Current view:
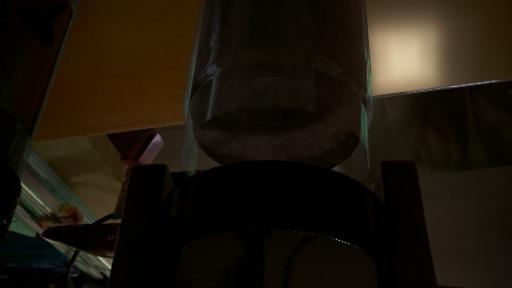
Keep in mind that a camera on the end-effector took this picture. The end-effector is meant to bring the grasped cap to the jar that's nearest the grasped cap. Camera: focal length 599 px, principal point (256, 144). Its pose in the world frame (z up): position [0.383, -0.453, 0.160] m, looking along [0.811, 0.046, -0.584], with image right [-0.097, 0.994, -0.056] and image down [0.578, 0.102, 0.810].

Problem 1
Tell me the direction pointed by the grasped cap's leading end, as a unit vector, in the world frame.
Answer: [0.00, -0.01, -1.00]
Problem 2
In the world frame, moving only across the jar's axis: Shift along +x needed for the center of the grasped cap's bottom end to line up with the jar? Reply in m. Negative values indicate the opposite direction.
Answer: -0.0020
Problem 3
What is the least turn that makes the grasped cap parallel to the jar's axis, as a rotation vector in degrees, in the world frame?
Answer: [0, 0, 0]
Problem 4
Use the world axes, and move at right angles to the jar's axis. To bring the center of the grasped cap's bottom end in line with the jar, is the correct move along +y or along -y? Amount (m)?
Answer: -y, 0.0004 m
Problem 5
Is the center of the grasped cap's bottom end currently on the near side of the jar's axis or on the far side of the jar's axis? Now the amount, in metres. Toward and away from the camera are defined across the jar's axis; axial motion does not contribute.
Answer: far side, 0.0021 m
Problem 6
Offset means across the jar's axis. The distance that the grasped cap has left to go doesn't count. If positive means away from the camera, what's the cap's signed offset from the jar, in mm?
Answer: +2.1 mm
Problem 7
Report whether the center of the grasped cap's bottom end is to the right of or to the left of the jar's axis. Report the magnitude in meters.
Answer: right, 0.0002 m
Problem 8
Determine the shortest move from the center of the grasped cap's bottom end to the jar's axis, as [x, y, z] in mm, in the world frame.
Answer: [-2.0, -0.4, 0.0]
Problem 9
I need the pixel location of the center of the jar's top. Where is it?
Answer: (276, 134)
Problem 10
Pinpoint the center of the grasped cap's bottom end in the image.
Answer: (273, 222)
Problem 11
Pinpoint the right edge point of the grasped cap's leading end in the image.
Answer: (385, 226)
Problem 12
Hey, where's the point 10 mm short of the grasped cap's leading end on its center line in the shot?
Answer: (271, 268)
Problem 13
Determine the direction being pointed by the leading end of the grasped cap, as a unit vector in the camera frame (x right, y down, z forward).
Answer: [0.05, -0.81, 0.59]
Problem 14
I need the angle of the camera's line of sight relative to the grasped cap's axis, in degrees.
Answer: 61.4 degrees
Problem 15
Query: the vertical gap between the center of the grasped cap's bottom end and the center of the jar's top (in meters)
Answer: 0.0204 m
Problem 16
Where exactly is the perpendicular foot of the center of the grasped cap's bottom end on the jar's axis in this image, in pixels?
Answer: (272, 216)
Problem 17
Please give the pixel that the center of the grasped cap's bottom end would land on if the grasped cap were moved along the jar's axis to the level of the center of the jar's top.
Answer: (277, 139)
